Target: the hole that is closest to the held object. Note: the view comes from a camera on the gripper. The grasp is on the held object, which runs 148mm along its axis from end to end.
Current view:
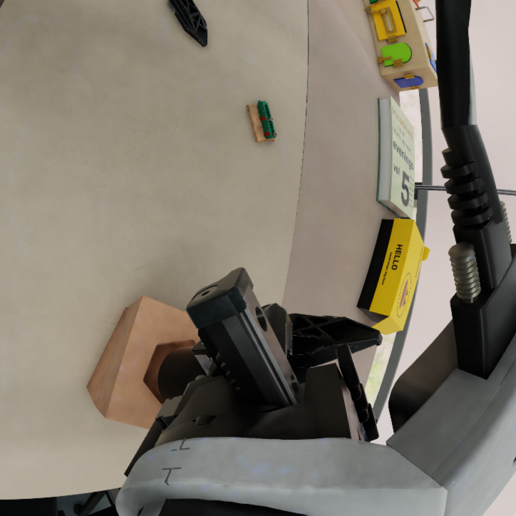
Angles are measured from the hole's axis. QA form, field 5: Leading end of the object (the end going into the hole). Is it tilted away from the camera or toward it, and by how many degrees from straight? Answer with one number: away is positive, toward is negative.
-14°
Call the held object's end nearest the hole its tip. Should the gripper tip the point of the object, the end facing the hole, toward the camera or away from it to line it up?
Away from it
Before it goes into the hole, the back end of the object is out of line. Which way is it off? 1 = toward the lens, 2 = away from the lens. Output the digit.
2
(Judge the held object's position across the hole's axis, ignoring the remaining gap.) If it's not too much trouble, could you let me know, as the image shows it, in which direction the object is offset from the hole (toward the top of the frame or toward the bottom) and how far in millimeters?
Toward the bottom of the frame, 3.5 mm
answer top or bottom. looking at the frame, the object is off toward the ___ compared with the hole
bottom
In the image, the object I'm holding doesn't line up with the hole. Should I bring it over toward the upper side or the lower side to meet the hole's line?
upper
